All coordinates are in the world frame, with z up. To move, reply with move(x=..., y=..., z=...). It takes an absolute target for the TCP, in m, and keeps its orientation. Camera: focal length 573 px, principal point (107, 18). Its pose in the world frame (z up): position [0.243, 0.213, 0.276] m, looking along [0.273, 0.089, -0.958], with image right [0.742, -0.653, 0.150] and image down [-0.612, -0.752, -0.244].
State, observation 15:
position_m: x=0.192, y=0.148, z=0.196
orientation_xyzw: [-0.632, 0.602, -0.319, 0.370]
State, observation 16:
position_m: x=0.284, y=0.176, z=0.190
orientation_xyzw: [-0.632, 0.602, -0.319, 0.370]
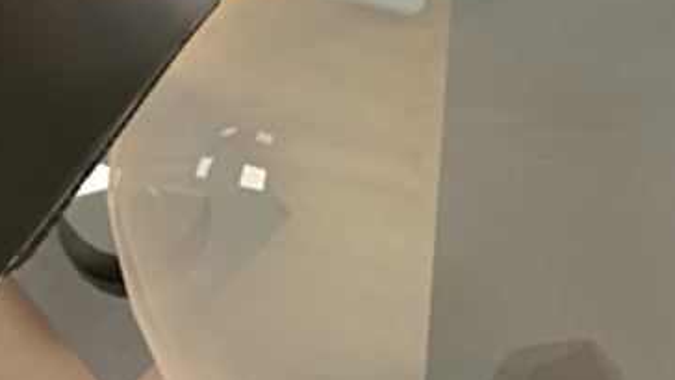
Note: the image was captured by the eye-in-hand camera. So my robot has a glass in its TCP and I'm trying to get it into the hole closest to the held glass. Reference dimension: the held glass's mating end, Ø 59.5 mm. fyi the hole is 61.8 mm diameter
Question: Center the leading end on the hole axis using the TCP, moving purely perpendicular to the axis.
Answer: move(x=0.276, y=0.162, z=0.190)
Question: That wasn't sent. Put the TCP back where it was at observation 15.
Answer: move(x=0.192, y=0.148, z=0.196)
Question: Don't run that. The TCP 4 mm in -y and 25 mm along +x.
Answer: move(x=0.309, y=0.172, z=0.190)
